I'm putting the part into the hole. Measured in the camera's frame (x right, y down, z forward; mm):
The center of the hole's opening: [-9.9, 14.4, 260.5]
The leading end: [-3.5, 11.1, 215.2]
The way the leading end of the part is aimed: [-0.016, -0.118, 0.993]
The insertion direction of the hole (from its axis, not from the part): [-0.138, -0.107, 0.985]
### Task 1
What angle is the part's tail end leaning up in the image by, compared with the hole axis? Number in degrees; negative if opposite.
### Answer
-1
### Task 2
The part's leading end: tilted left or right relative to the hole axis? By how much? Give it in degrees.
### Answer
7 degrees right
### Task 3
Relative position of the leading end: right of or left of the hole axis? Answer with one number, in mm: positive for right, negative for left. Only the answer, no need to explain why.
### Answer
0
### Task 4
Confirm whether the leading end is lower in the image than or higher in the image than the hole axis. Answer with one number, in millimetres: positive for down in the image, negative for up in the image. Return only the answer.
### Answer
-8
